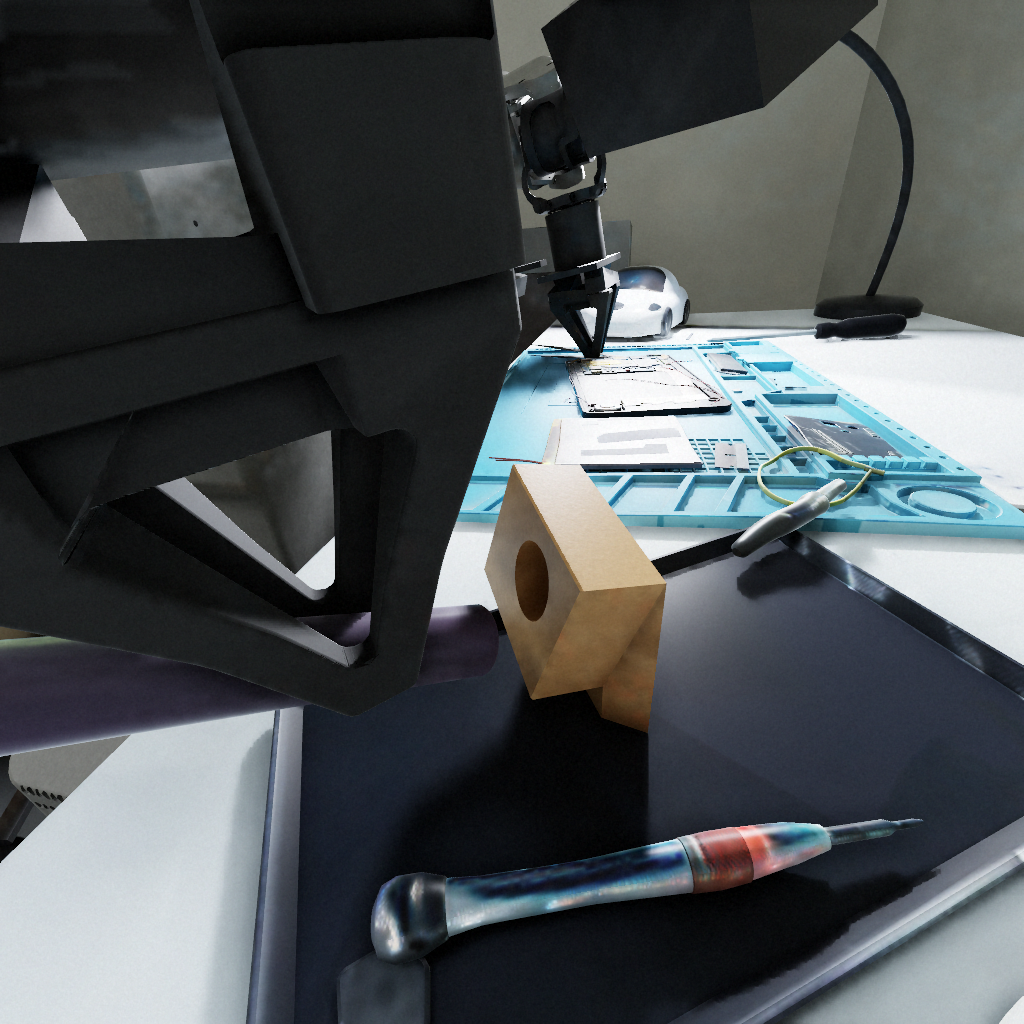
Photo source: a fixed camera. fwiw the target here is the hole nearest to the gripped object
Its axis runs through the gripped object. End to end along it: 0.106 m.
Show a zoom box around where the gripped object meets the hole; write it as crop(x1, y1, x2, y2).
crop(340, 420, 660, 740)
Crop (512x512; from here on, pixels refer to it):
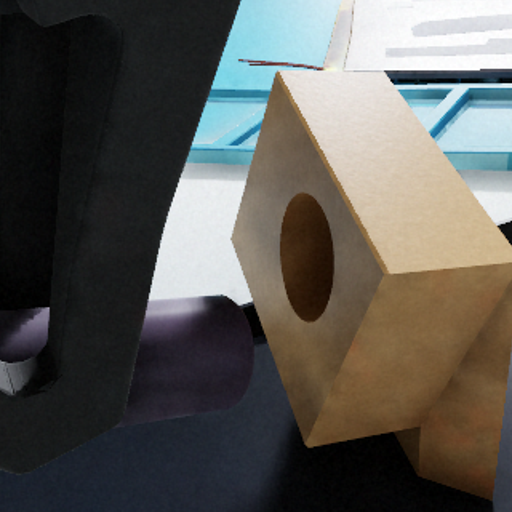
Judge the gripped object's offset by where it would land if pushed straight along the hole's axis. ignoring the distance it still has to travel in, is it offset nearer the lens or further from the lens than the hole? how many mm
further from the lens, 4.5 mm
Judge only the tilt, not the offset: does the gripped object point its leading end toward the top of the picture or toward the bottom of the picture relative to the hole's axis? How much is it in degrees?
down, 1 degree
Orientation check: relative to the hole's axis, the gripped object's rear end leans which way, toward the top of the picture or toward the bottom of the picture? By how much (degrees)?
up, 1 degree
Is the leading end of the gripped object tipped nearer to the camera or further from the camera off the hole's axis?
further
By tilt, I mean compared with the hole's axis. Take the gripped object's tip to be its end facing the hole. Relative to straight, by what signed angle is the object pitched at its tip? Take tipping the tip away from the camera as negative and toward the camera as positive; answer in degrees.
-10°
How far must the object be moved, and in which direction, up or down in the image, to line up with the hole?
13.0 mm up
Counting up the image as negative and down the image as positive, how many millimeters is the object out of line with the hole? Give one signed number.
+13.0 mm
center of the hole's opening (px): [305, 258]
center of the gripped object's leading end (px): [228, 352]
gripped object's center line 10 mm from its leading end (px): [168, 359]
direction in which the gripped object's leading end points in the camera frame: [0.85, 0.04, 0.53]
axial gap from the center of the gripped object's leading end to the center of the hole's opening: 12.7 mm
